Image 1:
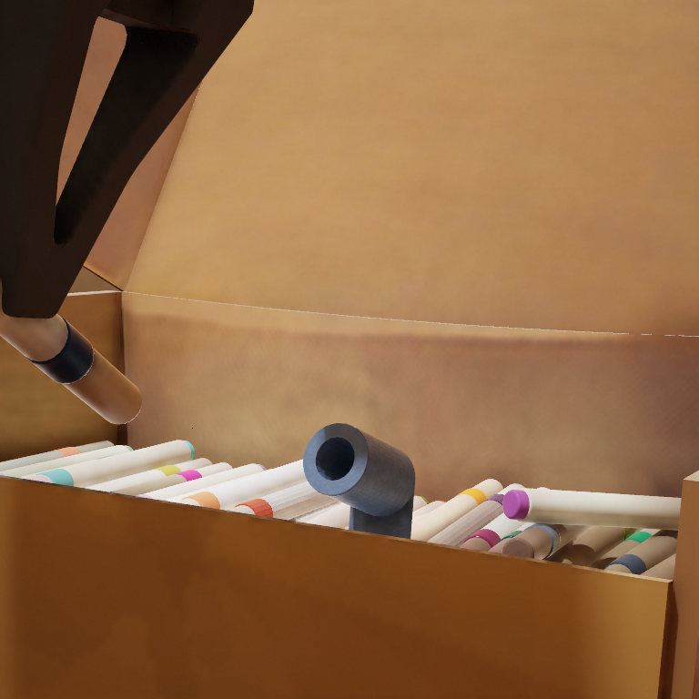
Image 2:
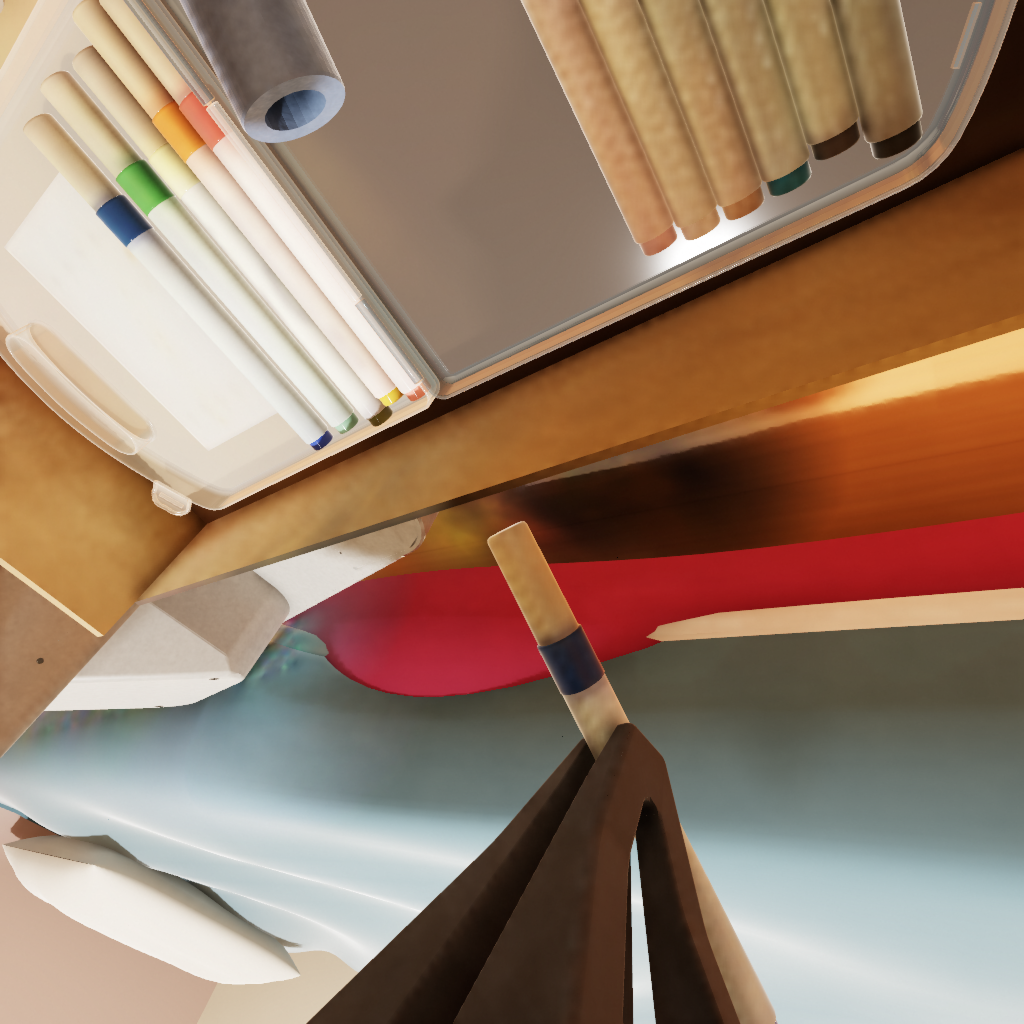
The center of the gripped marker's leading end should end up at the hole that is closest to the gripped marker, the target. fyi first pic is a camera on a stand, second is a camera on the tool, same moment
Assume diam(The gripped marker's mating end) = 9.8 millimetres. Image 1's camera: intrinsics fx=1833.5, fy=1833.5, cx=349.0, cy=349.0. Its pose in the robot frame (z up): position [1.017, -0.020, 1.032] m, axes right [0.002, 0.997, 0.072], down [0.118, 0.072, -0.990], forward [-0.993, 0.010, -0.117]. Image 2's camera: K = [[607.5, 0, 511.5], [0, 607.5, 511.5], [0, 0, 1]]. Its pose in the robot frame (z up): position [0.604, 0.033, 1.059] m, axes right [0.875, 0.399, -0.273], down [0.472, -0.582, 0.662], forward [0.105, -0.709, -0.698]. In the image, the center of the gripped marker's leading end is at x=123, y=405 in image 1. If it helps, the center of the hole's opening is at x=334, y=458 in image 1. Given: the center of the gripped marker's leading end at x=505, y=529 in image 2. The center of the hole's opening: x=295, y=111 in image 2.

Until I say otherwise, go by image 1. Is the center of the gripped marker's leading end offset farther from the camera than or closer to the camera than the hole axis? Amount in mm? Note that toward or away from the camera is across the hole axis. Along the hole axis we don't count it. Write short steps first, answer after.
Image 1: leading end at x=123, y=405, hole at x=334, y=458
Image 2: leading end at x=505, y=529, hole at x=295, y=111
Let g be the gap along the axis, d the offset away from image 1's camera, and s the offset downward in image 1
s ≈ 8.9 mm
In image 1 it looks 47.0 mm out along the axis: 0.52 g + 0.85 d - 0.02 s = 47.0
In image 2 it looks 82.6 mm out along the axis: 0.9 g + 0.18 d + 0.39 s = 82.6
Solving: g = 87.5 mm, d = 2.0 mm
Final answer: Farther, 2.0 mm
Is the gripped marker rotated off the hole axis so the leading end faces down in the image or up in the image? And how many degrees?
Down, 9 degrees
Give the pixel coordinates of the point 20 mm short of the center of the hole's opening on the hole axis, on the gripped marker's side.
x=297, y=441
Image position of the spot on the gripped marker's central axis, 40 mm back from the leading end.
x=40, y=333
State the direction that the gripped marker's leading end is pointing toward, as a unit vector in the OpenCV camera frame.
[0.31, 0.38, 0.87]
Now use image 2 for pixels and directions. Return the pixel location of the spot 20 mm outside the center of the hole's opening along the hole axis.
x=348, y=221
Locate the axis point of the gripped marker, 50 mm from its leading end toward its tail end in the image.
x=606, y=730
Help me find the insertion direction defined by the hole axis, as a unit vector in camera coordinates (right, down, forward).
[-0.42, -0.89, -0.20]
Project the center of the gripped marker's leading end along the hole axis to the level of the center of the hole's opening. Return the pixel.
x=315, y=129
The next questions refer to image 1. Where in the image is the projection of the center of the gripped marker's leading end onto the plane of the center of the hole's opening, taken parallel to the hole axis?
x=314, y=487
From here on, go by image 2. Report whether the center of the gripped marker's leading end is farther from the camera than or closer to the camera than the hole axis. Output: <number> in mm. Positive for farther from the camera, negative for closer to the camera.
9.0
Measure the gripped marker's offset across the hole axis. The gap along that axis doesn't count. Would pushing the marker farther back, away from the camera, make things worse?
Yes
